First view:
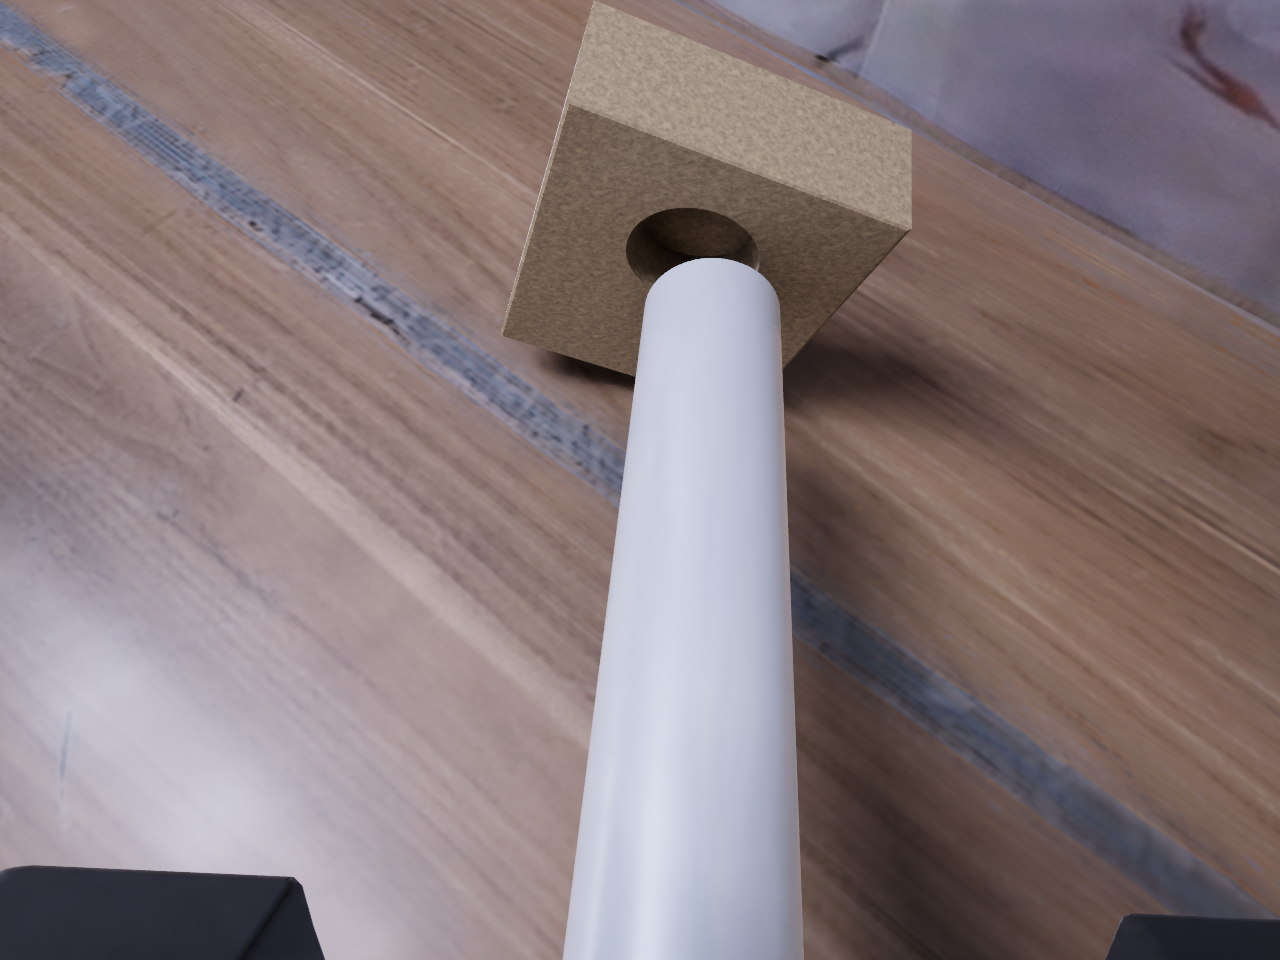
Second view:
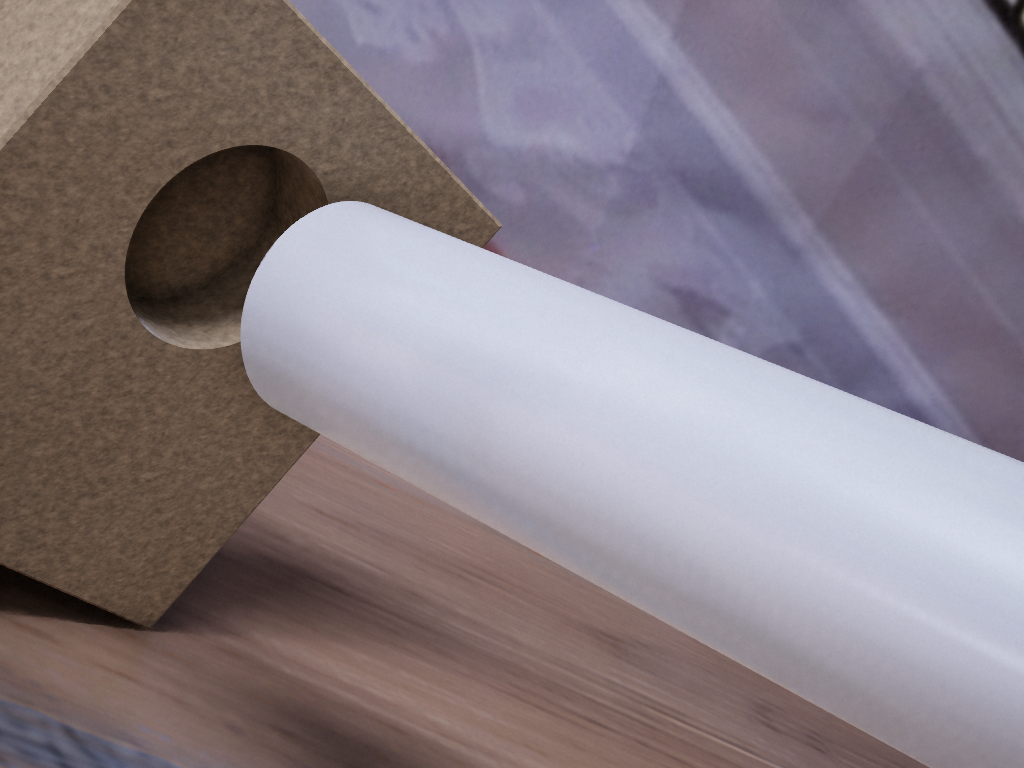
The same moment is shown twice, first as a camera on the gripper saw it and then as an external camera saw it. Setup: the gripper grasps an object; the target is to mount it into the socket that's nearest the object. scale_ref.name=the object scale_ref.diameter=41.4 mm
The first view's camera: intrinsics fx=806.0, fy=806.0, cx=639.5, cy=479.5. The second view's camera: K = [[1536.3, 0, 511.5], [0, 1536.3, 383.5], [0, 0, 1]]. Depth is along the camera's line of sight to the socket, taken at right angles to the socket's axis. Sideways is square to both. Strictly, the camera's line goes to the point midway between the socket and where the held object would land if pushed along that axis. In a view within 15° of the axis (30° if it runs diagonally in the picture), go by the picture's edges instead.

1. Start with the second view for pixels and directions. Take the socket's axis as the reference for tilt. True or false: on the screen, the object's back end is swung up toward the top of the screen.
True
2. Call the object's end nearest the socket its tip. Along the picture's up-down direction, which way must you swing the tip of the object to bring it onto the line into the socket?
Upward
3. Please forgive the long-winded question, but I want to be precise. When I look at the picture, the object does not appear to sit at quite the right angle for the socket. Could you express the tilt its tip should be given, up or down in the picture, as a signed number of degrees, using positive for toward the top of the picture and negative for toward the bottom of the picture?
+13°
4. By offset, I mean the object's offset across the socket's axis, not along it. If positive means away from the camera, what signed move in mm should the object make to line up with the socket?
-7.5 mm
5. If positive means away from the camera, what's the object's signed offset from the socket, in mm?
+7.5 mm
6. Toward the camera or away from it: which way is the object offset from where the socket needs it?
Away
